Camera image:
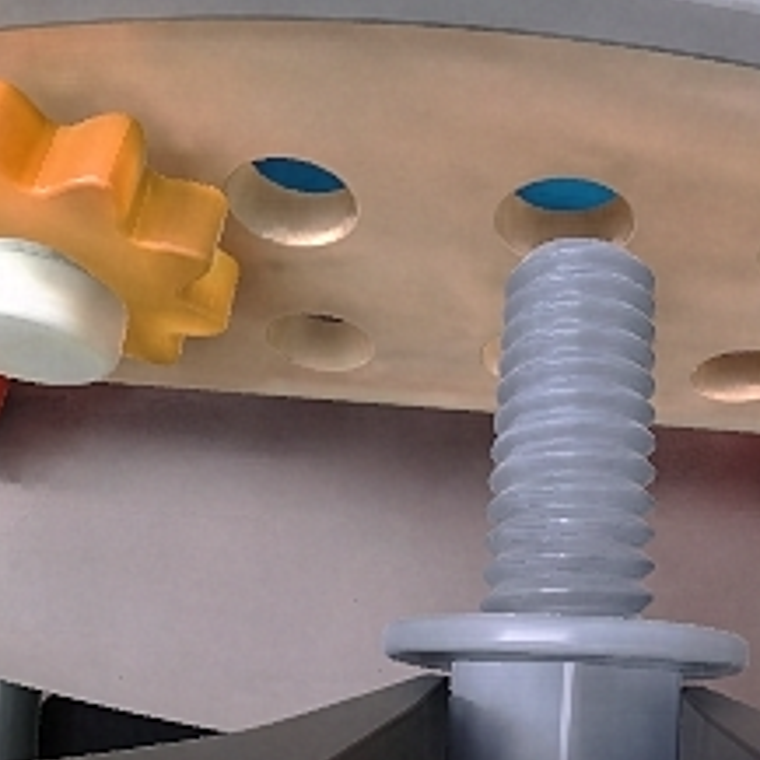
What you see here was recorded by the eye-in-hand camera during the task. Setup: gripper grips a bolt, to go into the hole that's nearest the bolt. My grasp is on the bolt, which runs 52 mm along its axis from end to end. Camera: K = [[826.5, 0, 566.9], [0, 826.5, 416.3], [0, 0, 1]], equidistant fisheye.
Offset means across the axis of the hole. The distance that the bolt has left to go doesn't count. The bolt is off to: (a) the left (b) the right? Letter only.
b
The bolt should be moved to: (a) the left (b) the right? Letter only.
a
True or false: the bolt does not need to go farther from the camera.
False
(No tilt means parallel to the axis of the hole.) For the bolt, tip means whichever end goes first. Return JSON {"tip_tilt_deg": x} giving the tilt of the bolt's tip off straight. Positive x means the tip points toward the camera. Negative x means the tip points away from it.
{"tip_tilt_deg": 5}
